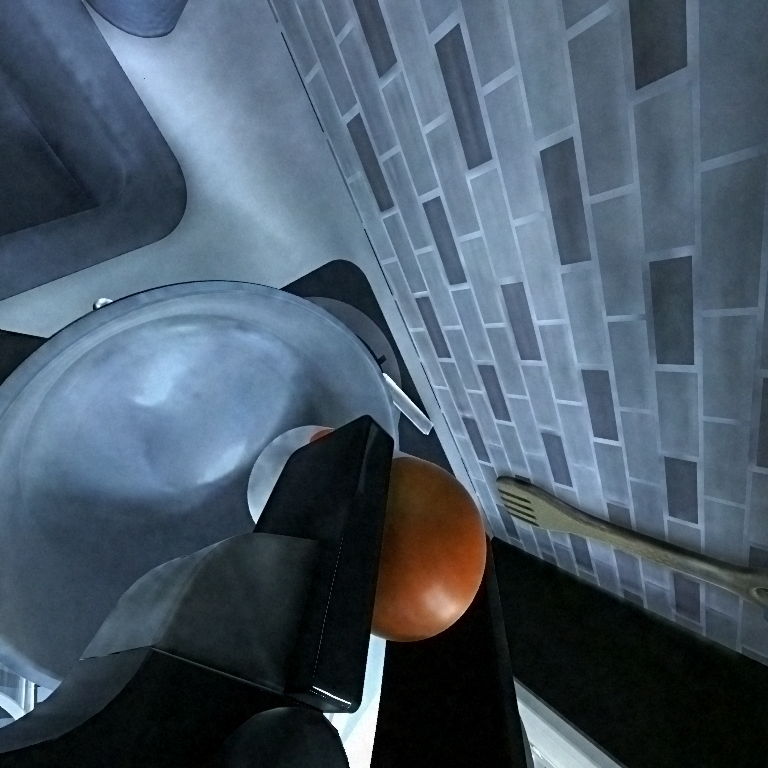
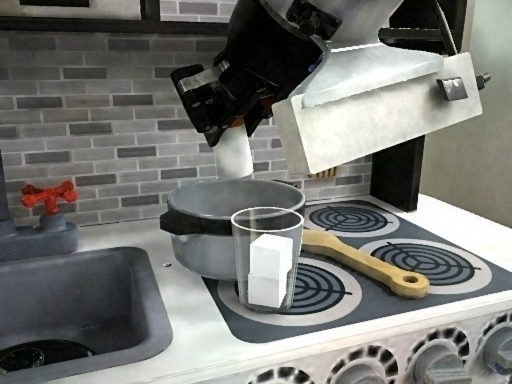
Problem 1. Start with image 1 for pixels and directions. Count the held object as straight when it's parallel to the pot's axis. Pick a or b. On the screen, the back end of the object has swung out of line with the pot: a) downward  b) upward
b

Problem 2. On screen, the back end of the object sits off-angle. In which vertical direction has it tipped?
Up

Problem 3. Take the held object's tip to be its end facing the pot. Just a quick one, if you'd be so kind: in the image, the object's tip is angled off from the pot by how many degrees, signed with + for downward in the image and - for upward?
+6°

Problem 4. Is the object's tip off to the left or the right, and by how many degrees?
The right, 6°

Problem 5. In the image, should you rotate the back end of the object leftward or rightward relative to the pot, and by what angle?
Rightward, 6°

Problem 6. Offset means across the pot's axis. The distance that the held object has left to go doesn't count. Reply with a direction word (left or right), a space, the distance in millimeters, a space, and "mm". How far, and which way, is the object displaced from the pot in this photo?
right 9.4 mm

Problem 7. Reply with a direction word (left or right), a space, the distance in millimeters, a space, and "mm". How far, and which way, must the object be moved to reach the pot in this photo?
left 9.4 mm

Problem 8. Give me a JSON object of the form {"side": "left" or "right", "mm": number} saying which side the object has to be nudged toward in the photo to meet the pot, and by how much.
{"side": "left", "mm": 9.4}

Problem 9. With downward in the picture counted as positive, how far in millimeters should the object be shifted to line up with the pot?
+3.5 mm

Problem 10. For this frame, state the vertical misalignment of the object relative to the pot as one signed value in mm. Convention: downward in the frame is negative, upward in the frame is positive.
+3.5 mm
